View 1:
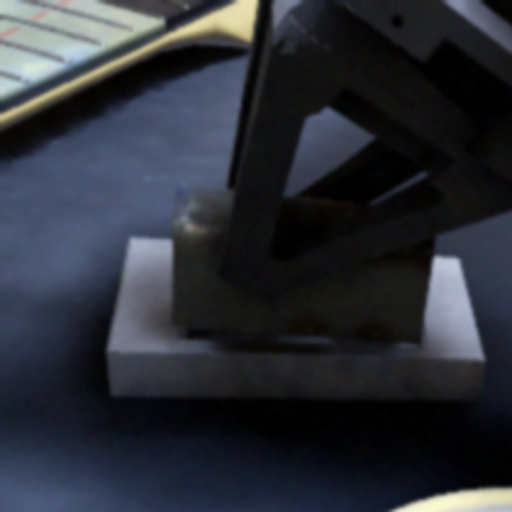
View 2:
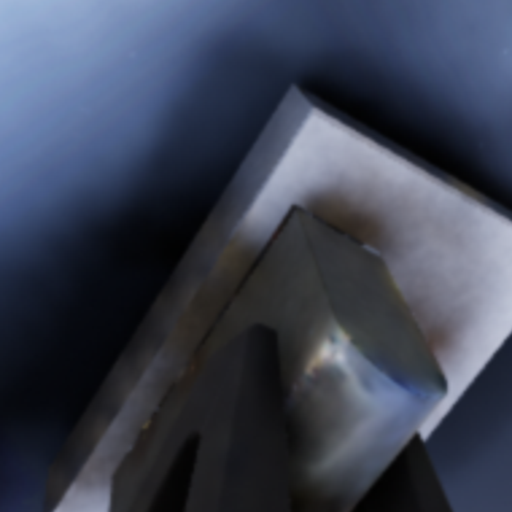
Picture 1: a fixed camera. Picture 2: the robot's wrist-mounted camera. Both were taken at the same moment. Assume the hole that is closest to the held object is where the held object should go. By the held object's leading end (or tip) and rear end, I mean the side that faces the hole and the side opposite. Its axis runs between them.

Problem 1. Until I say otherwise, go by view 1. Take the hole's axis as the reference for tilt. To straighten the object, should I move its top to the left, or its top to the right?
Top to the left
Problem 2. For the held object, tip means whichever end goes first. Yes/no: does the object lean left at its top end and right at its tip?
no
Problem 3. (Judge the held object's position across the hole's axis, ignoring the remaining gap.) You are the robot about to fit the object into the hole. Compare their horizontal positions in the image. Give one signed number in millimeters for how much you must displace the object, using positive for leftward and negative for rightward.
-1.7 mm
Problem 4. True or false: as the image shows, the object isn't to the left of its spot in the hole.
False
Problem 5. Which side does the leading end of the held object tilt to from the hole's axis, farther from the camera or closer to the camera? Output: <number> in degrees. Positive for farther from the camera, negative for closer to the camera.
3
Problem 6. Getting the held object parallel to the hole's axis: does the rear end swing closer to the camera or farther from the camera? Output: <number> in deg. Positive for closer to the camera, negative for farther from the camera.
-3
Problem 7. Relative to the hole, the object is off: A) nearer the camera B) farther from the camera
A
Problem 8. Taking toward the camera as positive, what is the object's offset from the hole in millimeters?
1.7 mm
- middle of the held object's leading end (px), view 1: (302, 316)
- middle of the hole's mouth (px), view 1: (308, 324)
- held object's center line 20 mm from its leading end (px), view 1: (307, 255)
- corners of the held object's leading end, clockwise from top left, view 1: (176, 286), (415, 307), (422, 345), (172, 327)
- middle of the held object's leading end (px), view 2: (245, 370)
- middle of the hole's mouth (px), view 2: (245, 368)
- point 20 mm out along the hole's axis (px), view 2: (266, 454)
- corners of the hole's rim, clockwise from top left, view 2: (292, 203), (388, 250), (205, 505), (107, 481)
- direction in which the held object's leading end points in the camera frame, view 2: [-0.17, -0.41, 0.90]
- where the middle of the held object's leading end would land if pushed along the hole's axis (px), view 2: (242, 358)
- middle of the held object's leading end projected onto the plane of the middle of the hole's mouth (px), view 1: (301, 326)
